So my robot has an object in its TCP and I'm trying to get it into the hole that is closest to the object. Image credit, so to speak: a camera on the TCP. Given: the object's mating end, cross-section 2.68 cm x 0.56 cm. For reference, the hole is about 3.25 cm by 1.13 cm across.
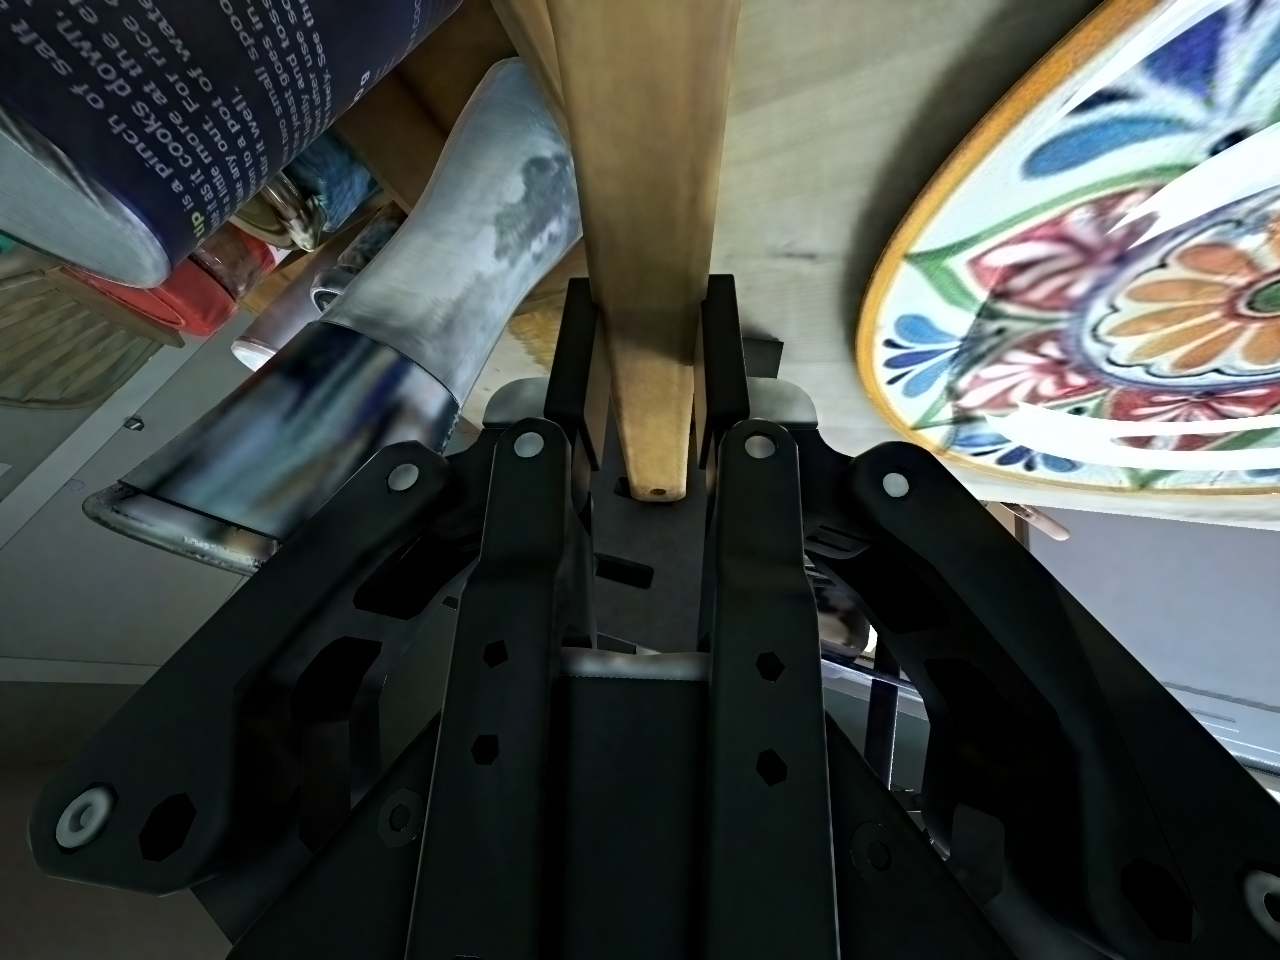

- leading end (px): (658, 496)
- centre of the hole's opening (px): (644, 491)
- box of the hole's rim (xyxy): [612, 475, 677, 507]
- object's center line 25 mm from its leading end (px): (657, 478)
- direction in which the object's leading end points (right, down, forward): [0.05, 0.37, 0.93]
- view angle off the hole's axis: 24.4°
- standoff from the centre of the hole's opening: 2.2 mm

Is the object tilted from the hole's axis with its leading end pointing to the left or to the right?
left

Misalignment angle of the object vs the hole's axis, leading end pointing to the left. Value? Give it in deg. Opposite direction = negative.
3.8

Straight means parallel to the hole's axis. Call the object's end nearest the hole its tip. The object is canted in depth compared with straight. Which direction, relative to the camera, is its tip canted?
Away from the camera

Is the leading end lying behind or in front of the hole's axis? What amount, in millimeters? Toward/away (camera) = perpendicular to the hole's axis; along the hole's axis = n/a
6.1 mm in front

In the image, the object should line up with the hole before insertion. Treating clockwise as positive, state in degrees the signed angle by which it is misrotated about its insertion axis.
-15.7°

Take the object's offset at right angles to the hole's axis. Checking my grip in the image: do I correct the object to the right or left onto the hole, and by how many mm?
Left, 6.2 mm

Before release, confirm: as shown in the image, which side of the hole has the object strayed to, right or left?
Right
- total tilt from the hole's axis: 5.9°
